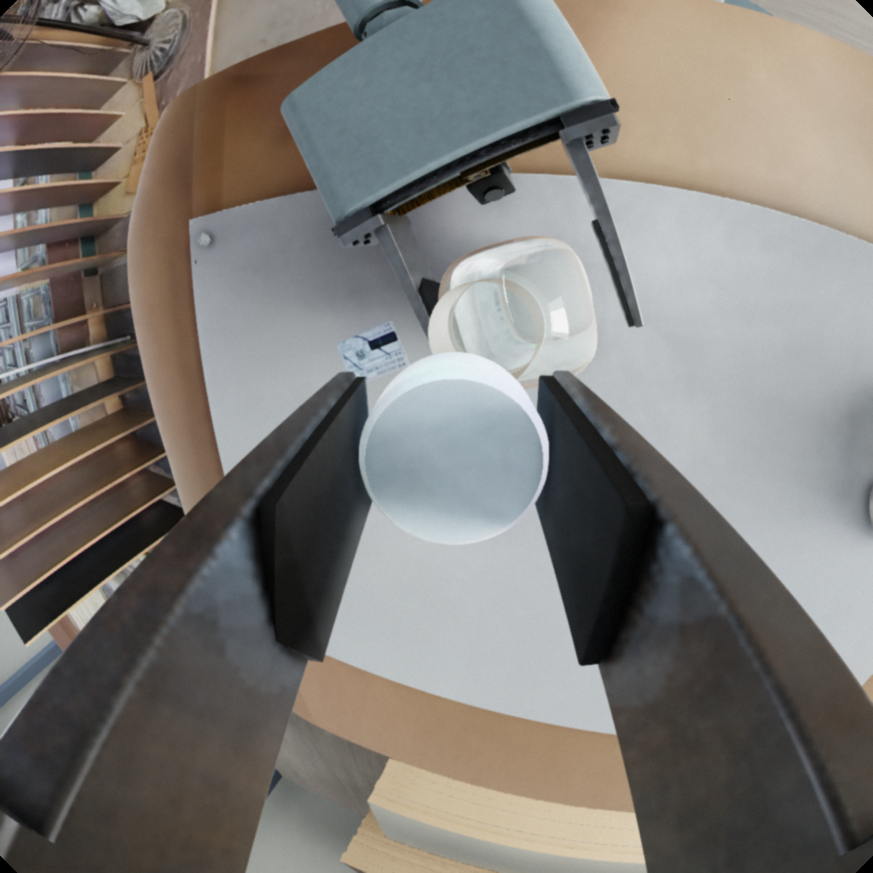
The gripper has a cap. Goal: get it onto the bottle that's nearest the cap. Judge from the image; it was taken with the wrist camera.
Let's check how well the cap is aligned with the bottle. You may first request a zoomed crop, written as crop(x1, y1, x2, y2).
crop(290, 210, 670, 590)
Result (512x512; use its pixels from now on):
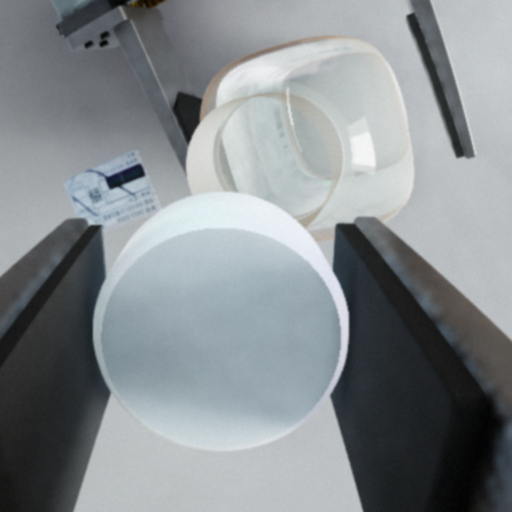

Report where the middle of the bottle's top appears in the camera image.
[256, 170]

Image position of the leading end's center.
[221, 298]

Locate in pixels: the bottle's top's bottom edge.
[254, 242]

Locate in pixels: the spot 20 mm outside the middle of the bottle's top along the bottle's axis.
[229, 188]

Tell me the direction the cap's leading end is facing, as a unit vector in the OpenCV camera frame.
[0.05, -0.35, 0.94]

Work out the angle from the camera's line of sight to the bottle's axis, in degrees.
18°

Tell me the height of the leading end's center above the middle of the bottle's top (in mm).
32.1 mm

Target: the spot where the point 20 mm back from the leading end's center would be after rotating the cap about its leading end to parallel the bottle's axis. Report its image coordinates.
[178, 350]

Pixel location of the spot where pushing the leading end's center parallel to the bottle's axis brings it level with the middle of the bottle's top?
[266, 244]

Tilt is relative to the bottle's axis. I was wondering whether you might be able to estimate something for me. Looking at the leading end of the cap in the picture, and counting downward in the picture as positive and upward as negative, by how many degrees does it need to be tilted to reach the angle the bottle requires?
-4°

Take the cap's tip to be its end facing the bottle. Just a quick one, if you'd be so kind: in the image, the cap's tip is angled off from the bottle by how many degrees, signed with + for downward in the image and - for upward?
+4°

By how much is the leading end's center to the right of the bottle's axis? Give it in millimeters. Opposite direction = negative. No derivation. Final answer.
2.8

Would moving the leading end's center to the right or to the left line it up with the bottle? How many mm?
Left, 2.8 mm

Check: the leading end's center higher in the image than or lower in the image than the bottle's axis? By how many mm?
Lower, 16.6 mm

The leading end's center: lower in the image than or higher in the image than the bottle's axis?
Lower

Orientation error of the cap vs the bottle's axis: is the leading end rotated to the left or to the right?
Left

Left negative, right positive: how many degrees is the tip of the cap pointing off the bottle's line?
-18°

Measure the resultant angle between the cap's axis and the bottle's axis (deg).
18°
